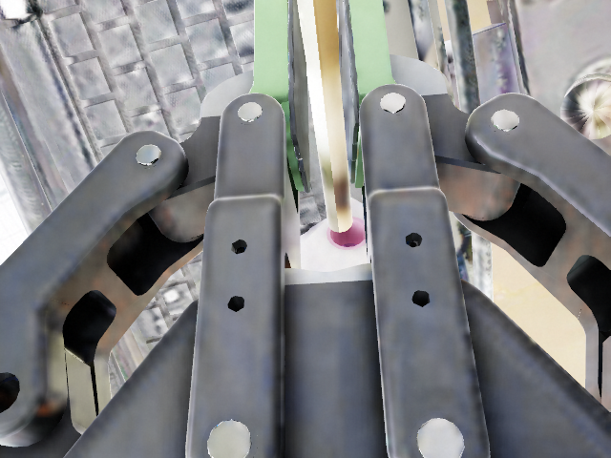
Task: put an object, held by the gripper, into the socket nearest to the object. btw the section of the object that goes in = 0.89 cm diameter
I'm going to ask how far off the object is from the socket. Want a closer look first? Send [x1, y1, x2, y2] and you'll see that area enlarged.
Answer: [290, 130, 410, 250]
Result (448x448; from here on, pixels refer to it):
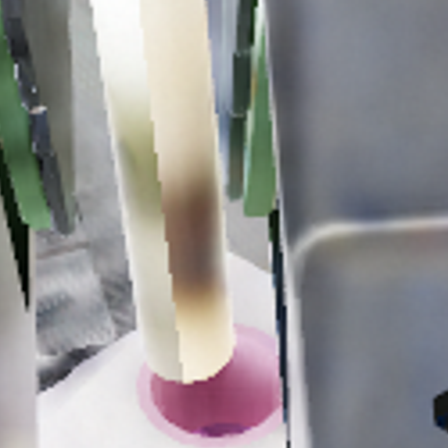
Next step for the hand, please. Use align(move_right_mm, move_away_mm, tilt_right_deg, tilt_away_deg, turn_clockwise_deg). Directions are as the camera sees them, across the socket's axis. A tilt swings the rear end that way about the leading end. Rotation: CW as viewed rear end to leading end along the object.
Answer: align(2.5, -0.1, 0, 4, 0)
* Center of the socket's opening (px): x=217, y=383
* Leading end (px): x=188, y=344
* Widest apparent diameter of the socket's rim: 135 px
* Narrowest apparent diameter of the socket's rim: 104 px
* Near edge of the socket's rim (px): x=223, y=437
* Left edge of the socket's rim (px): x=149, y=390
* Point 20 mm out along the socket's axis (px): x=205, y=246
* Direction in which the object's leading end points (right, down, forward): [0.11, 0.58, 0.80]
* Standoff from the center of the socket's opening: 6.2 mm
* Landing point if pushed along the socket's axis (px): x=192, y=385
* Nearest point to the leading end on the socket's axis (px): x=214, y=343
